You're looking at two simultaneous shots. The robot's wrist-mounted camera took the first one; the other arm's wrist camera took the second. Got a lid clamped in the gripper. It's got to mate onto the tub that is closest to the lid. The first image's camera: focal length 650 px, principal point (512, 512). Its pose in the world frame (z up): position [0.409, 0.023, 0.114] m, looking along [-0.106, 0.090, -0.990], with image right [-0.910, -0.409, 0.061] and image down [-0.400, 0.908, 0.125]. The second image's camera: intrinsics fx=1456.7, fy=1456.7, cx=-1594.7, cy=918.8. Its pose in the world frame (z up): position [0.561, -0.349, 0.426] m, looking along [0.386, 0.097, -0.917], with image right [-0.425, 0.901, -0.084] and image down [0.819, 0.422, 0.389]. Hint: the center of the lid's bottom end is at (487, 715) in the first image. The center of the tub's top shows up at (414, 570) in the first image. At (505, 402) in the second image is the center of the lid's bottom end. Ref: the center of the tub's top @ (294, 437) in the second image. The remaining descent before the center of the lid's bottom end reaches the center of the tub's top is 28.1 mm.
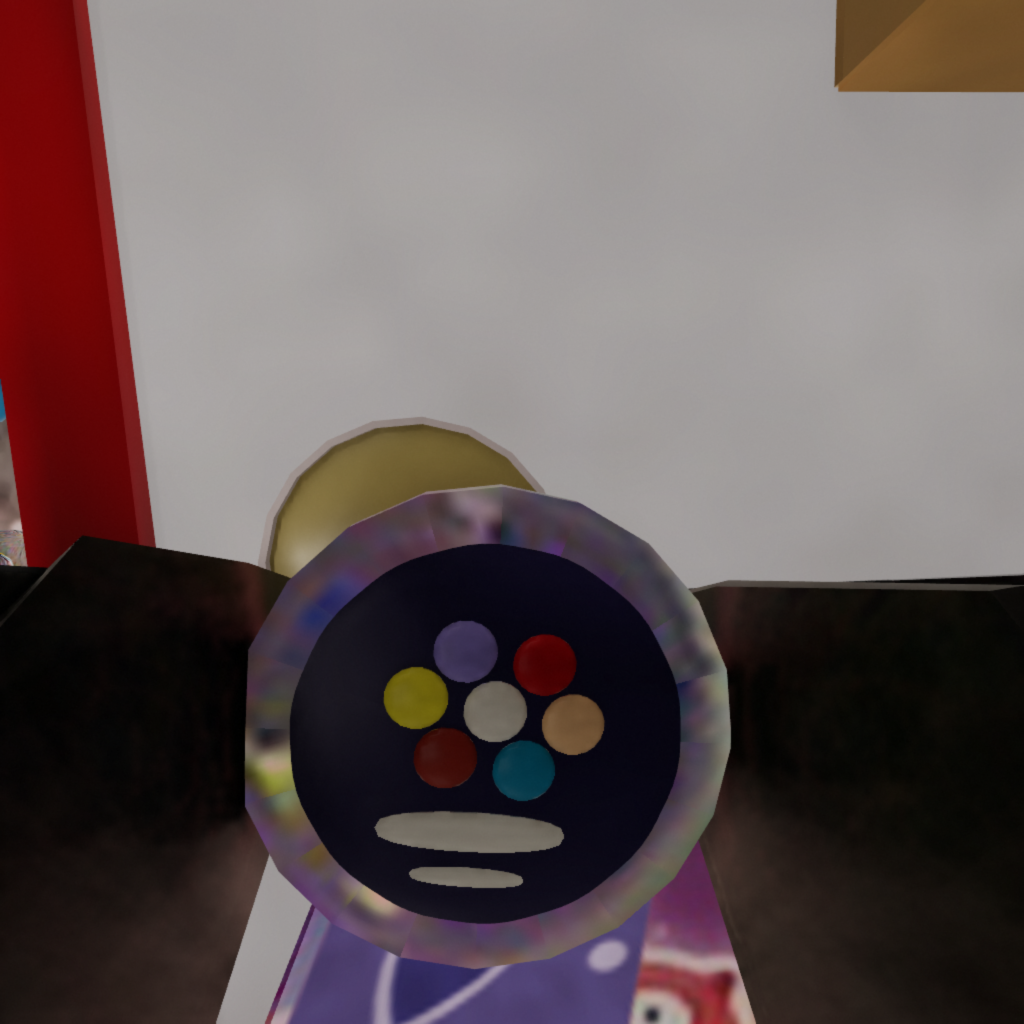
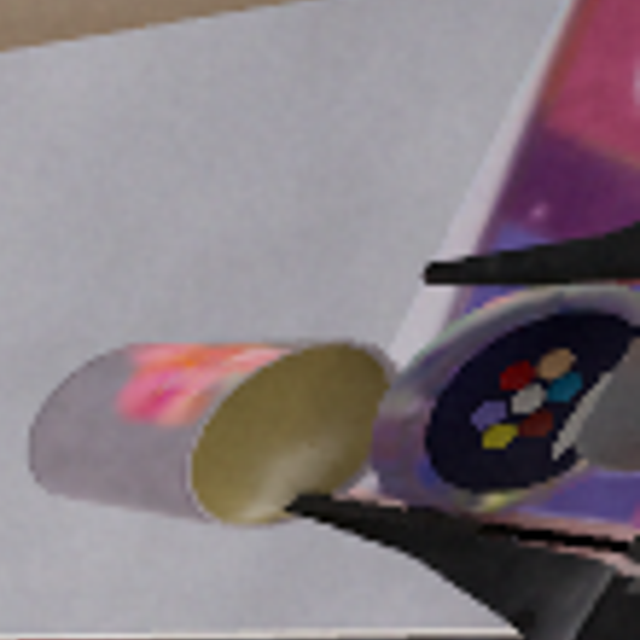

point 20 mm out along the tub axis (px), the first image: (398, 608)
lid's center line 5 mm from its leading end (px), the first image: (488, 736)
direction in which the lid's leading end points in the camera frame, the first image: [-0.06, -0.09, 0.99]
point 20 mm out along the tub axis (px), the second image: (391, 444)
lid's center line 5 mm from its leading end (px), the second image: (533, 403)
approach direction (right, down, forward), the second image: [0.08, -0.39, 0.92]
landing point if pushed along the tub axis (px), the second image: (358, 394)
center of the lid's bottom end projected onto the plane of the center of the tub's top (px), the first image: (483, 631)
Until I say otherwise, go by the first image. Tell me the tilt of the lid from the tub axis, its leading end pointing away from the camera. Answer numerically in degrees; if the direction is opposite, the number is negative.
+2.1
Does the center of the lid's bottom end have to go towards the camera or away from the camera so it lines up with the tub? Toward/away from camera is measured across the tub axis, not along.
towards
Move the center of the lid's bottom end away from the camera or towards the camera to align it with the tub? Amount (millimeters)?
towards, 7.7 mm
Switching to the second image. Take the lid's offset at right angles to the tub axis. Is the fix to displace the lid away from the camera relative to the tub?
No
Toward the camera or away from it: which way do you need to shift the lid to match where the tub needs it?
Toward
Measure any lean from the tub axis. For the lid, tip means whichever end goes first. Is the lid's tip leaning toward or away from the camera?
It's leaning away from the camera.
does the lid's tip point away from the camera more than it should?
yes
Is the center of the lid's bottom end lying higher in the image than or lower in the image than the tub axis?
higher
